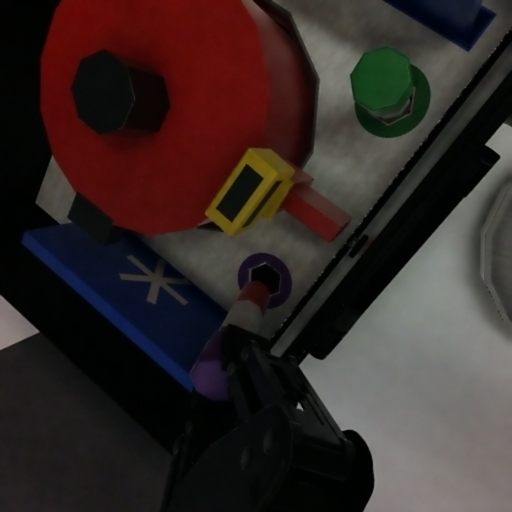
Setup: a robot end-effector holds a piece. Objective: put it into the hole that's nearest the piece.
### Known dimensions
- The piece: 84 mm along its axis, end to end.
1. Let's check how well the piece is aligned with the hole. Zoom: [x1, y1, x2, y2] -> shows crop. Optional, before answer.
[210, 240, 310, 340]
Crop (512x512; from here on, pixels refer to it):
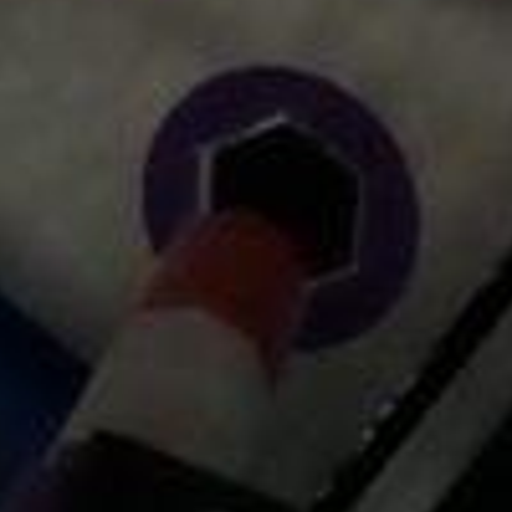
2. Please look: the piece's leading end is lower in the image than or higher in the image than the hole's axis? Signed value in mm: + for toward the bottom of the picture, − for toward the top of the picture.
3.1
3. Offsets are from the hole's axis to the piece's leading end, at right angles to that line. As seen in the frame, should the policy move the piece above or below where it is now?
Above
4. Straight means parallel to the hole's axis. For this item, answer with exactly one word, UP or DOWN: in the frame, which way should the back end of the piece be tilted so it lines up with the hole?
UP
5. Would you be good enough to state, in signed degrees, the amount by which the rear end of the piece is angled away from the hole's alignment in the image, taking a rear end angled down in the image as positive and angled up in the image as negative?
+7°
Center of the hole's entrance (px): (277, 211)
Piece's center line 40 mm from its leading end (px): (166, 423)
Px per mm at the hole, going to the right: 8.5
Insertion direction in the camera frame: [0.37, -0.22, 0.90]
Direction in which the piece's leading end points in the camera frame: [0.21, -0.35, 0.91]
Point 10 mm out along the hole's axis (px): (244, 237)
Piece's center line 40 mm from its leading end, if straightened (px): (96, 365)
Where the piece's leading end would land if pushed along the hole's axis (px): (259, 235)
